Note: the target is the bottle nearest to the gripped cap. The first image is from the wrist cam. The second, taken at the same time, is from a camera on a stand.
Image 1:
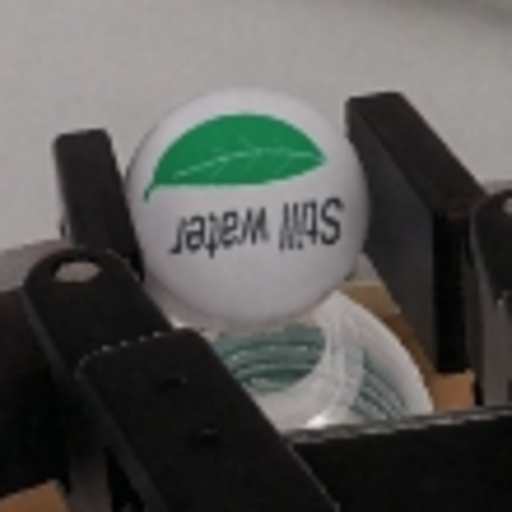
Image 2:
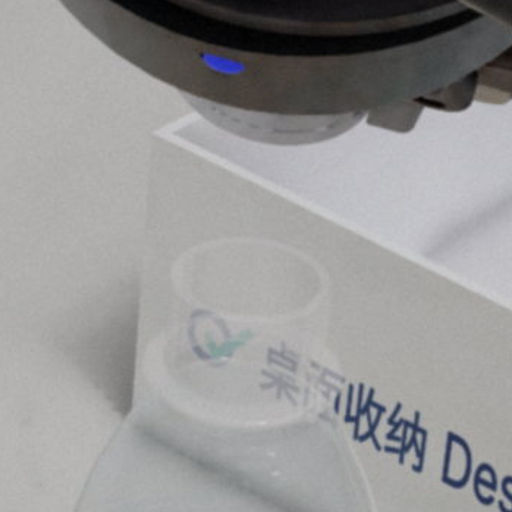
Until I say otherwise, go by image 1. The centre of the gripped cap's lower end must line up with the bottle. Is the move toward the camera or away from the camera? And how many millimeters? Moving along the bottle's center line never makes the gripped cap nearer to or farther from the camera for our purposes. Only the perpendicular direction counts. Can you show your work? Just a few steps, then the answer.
Image 1: lower end at (234, 220), bottle at (257, 327)
Image 2: lower end at (272, 69), bottle at (250, 278)
Let g be the gap along the axis, d the offset away from image 1's camera, and s the offset to the right in image 1
s ≈ -0.3 mm
In image 1 it looks 15.0 mm out along the axis: 0.31 g + 0.95 d = 15.0
In image 2 it looks 32.0 mm out along the axis: 0.85 g + 0.52 d - 0.07 s = 32.0
Solving: g = 34.9 mm, d = 4.4 mm
Answer: 4.4 mm toward
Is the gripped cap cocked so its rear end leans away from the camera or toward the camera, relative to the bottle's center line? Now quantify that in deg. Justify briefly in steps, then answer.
Lower end at (234, 220)
10 mm back along its center line: (242, 208)
If it were straight, that would be at (228, 192)
The difference has a component of 17.1 px toward the camera
At about 6.96 px/mm, that's 17.1 / 6.96 = 2.5 mm
Its rear end leans asin(2.5 / 10) = 14° that way, so its lower end points away from the camera
Answer: 14° toward
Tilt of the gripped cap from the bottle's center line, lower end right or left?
Left
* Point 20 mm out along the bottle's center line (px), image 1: (249, 284)
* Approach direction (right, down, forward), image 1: [0.22, 0.42, 0.88]
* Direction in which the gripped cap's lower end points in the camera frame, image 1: [0.06, 0.21, 0.98]
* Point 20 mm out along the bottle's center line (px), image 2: (261, 168)
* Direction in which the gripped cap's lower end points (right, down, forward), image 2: [-0.21, 0.63, 0.75]
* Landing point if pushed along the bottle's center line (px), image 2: (254, 263)
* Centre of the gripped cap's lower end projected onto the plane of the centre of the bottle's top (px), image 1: (250, 301)
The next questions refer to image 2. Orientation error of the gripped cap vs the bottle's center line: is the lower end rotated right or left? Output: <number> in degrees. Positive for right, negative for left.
-6
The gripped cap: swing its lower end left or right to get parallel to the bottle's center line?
Right
